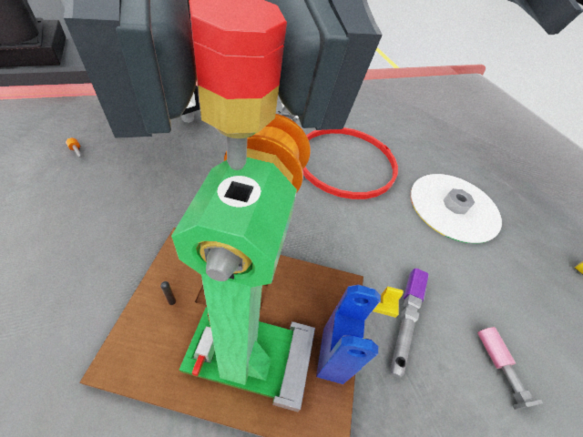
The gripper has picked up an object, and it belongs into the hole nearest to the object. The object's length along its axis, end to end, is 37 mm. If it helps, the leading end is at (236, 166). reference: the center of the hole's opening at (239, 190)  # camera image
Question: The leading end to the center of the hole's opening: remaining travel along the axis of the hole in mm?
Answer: 12 mm

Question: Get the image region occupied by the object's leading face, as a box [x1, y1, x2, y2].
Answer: [227, 160, 245, 172]

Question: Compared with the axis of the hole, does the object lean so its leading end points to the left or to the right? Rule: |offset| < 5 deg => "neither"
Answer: neither

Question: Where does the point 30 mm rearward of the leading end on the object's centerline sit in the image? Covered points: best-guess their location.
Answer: (237, 51)

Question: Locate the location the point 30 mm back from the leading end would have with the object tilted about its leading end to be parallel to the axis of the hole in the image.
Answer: (233, 48)

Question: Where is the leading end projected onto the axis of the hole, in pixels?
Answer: (238, 159)

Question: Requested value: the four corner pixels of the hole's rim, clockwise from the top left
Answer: (232, 180), (253, 186), (246, 201), (224, 195)

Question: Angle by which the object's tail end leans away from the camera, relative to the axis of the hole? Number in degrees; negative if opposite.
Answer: -2

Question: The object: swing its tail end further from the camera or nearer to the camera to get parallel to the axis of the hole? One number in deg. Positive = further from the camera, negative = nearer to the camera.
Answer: +2

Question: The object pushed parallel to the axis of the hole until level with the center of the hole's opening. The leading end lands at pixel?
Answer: (237, 197)

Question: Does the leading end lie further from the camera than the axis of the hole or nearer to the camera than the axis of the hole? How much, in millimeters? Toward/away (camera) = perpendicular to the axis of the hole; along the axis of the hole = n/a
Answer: nearer, 3 mm

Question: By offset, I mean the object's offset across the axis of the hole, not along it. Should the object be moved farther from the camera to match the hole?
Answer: Yes
